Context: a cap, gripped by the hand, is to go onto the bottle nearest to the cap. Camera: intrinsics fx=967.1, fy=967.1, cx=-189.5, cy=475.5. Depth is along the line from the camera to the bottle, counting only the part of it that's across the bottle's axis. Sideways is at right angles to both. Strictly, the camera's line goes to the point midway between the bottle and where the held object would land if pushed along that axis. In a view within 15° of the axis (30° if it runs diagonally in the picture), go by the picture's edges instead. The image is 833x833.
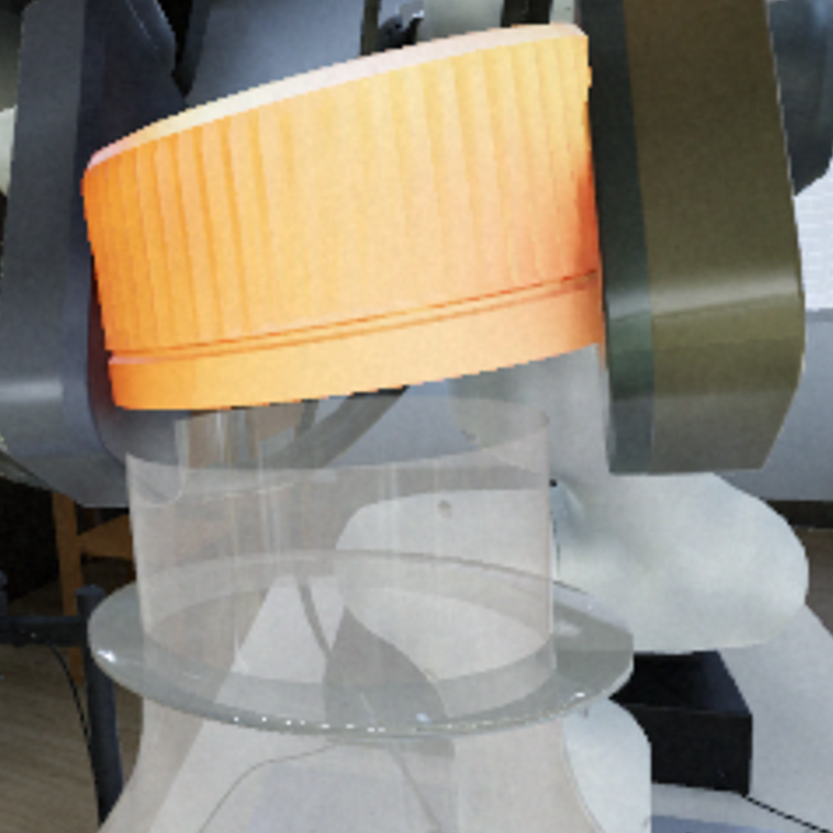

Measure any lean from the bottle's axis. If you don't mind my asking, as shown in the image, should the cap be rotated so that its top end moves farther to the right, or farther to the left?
Its top end should move 4.0° farther to the right.
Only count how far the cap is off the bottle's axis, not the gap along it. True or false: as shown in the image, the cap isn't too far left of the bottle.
True
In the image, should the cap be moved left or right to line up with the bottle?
Left
